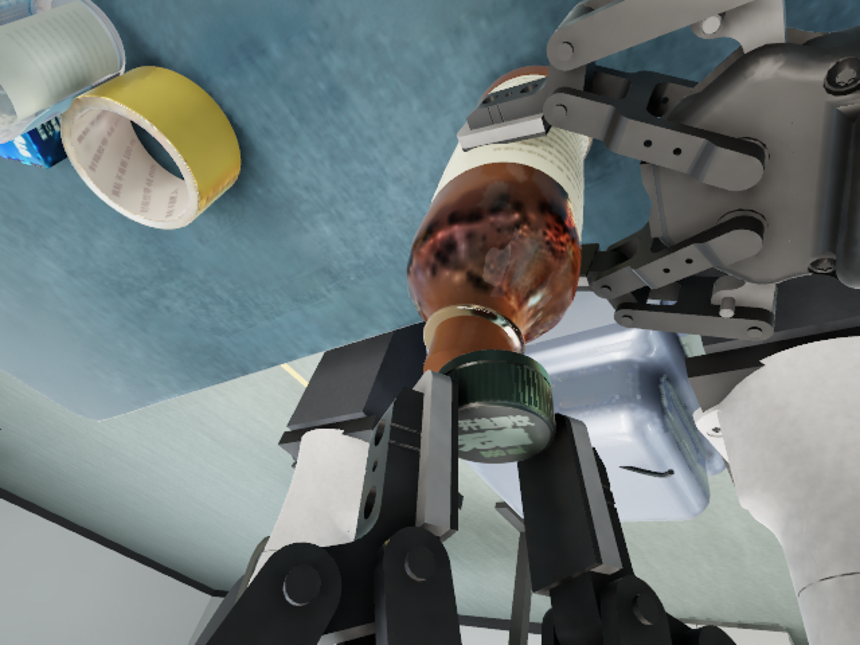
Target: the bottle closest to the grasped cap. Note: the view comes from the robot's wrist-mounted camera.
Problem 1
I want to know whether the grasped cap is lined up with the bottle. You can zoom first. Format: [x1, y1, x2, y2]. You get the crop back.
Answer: [340, 180, 620, 460]
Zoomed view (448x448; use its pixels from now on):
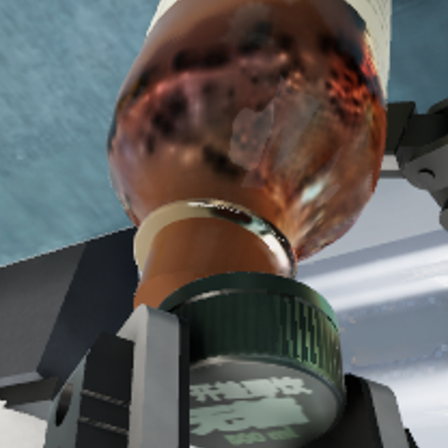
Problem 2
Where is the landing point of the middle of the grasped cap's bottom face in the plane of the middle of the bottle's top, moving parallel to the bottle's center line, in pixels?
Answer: (250,291)
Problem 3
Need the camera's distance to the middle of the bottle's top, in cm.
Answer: 14.2 cm
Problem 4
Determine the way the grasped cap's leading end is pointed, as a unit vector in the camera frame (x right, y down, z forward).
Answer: [0.06, -0.73, 0.68]
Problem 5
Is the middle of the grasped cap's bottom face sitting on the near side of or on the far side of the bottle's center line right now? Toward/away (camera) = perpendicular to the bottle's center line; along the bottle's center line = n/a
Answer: Near side
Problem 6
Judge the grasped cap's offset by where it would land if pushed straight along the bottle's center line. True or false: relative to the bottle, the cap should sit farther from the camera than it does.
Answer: True
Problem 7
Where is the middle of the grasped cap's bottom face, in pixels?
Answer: (243,328)
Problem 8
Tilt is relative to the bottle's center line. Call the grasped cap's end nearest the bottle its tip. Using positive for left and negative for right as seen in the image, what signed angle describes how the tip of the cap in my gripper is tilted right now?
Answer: 10°
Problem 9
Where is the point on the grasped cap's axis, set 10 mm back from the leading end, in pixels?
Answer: (245,380)
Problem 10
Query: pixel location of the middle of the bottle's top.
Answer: (198,317)
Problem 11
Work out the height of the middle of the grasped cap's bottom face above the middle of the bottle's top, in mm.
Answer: 8.3 mm
